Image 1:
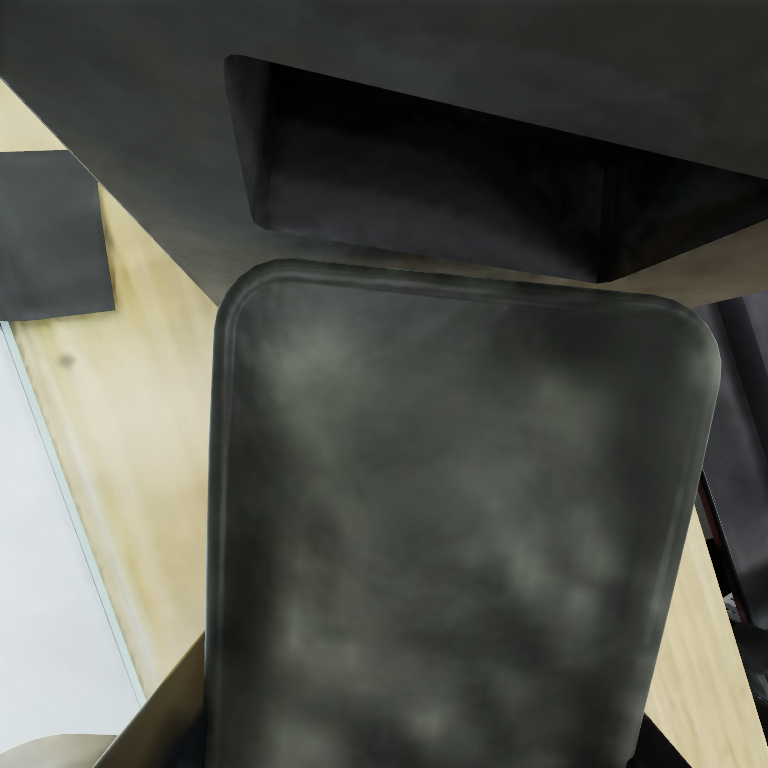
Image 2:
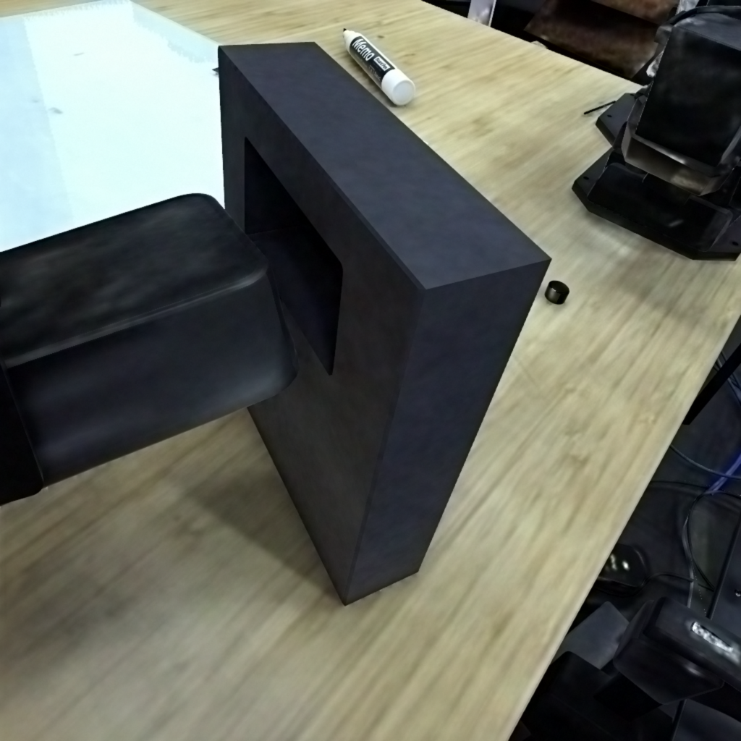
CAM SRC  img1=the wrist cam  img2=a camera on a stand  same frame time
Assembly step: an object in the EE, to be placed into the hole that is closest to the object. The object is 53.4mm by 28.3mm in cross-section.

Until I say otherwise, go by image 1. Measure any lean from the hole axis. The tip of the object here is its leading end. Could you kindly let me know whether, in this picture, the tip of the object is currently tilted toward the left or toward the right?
The tip is tilted toward the right.
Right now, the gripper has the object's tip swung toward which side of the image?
Right
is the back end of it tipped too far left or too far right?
left
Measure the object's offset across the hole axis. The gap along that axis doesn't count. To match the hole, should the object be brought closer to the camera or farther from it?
Closer
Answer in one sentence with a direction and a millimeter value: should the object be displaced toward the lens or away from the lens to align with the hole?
It should be displaced 5.6 mm toward the lens.
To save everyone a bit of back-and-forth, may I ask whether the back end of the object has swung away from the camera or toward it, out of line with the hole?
Away
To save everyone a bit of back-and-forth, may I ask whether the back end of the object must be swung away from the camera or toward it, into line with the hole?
Toward
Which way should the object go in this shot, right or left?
It should go right.
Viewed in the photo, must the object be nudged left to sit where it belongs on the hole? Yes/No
No
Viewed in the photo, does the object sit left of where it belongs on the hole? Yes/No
Yes
